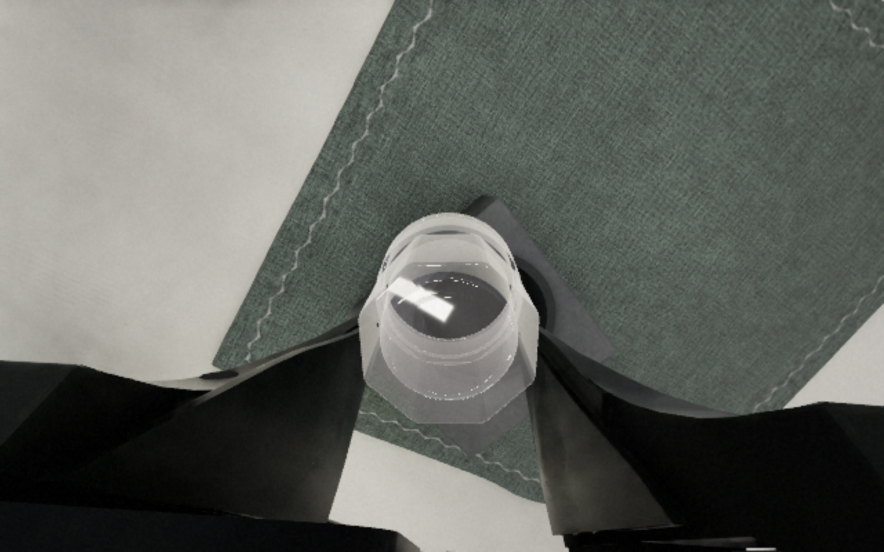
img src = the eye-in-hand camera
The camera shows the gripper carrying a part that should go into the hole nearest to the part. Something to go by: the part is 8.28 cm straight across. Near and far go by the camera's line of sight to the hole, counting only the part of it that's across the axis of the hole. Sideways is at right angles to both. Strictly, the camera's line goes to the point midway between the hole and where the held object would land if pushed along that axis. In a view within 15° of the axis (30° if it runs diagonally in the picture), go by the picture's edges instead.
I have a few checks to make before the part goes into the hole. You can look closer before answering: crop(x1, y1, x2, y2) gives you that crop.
crop(290, 20, 710, 440)
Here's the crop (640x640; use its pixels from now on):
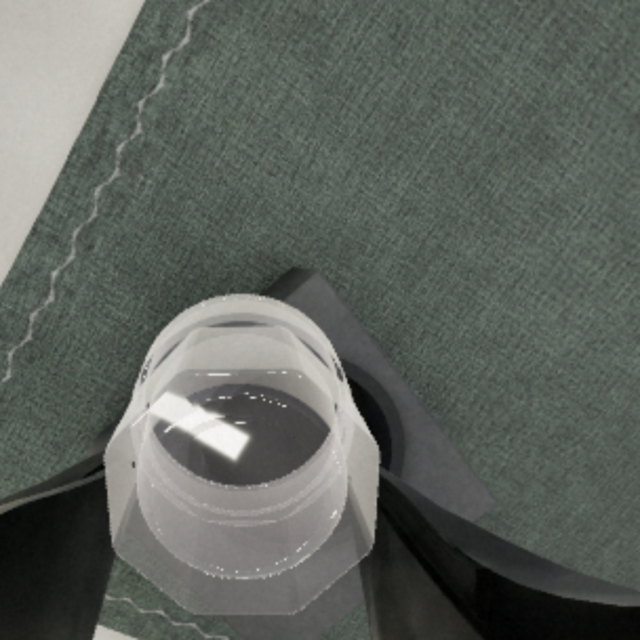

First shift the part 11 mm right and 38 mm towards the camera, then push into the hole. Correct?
Not yet. That move goes the wrong way. Tilt the part's tail end 4.7° right and 2.7° away from the camera, pivoting on its leading end. Shift the part 11 mm right and 38 mm away from the camera. Then guide it straight in.

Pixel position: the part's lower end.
(241,397)

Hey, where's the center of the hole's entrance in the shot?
(298,459)

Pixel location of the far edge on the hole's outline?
(331,535)

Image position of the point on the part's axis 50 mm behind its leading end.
(241,440)

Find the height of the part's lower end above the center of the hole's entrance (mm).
5 mm

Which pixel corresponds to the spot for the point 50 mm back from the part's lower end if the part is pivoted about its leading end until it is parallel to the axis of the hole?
(256,442)

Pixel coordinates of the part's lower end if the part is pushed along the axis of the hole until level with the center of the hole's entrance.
(240,394)
